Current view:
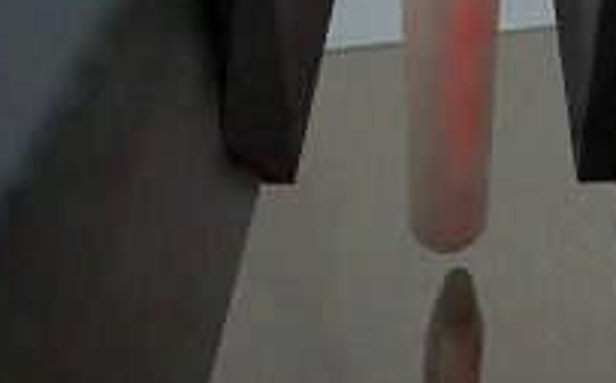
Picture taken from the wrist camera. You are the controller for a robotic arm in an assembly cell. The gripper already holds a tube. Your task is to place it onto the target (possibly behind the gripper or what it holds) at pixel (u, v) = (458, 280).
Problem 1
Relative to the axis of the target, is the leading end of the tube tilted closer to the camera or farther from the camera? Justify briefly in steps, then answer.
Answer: If it were straight, the tube would be seen about 35° from end-on
It's seen about 32° from end-on
Its top leans 35 - 32 = 3° closer to the camera, so its leading end points farther from the camera
Final answer: Farther
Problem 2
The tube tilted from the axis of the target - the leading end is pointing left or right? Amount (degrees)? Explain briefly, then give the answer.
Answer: Leading end at [448, 214]
30 mm back along its center line: [450, 79]
If it were straight, that would be at [457, 69]
The difference has a component of 6.1 px left
At about 7.53 px/mm, that's 6.1 / 7.53 = 0.8 mm
Its top leans asin(0.8 / 30) = 2° that way, so its leading end points right
Final answer: Right, 2°
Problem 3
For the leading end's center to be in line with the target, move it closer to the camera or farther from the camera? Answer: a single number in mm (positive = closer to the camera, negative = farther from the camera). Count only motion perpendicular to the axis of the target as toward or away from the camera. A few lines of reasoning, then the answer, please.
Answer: Leading end at [448, 214], target at [458, 280]
Gap along the axis ≈ 1.7 mm
Pushed straight on, it lands at [448, 221]
Its miss has a component of 58.5 px farther from the camera
Scale that way ≈ 6.42 px/mm
Offset = 58.5 / 6.42 = 9.1 mm
Final answer: 9.1
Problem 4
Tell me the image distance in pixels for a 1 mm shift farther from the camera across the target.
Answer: 6.9
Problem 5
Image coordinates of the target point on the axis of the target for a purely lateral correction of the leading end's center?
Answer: [459, 272]
